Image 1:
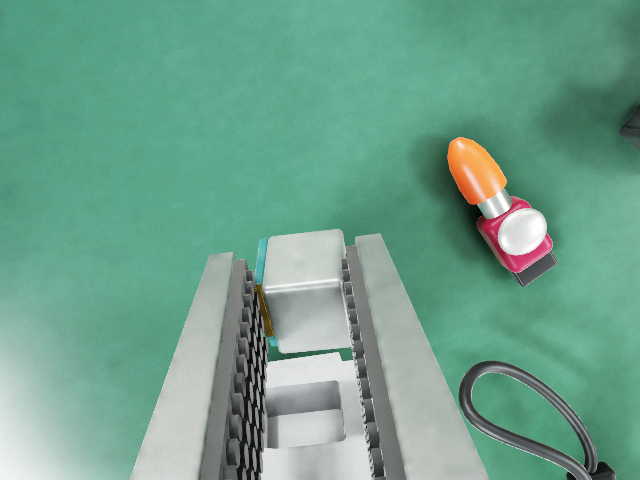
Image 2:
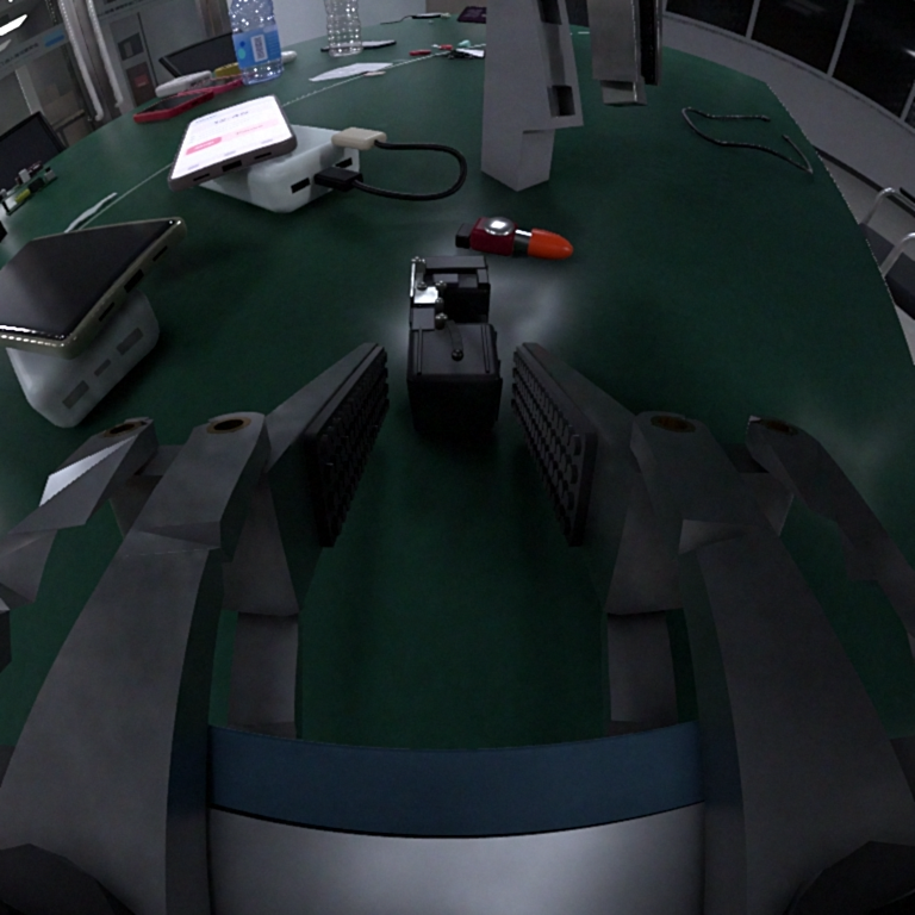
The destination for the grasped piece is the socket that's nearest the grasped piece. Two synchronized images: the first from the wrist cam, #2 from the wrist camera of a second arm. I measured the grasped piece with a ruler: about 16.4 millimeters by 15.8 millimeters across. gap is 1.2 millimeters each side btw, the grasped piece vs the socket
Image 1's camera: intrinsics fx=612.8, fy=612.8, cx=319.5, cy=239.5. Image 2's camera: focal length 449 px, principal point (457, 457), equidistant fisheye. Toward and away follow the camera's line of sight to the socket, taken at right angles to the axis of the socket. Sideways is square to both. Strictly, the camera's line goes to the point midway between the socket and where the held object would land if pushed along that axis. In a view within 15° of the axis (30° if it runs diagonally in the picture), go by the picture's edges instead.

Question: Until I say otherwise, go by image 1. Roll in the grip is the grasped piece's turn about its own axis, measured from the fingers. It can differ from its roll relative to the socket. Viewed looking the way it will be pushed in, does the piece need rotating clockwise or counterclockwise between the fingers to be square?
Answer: counterclockwise

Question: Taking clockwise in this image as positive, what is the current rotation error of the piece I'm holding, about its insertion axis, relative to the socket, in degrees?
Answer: +5.2°

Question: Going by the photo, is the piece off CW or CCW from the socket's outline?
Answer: It's off 5.2° CW.

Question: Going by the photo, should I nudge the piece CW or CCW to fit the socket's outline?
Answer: Nudge it 5.2° CCW.

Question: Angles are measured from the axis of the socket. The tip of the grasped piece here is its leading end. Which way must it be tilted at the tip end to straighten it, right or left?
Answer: left

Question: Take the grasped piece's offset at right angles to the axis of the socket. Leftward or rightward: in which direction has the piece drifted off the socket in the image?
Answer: Rightward

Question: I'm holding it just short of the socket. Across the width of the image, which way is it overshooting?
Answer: To the right.

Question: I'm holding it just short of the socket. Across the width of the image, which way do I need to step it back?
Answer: To the left.

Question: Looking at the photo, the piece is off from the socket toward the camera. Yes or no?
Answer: Yes

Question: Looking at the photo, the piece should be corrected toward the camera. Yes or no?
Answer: No

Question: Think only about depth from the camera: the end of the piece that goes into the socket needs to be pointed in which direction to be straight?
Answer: Toward the camera
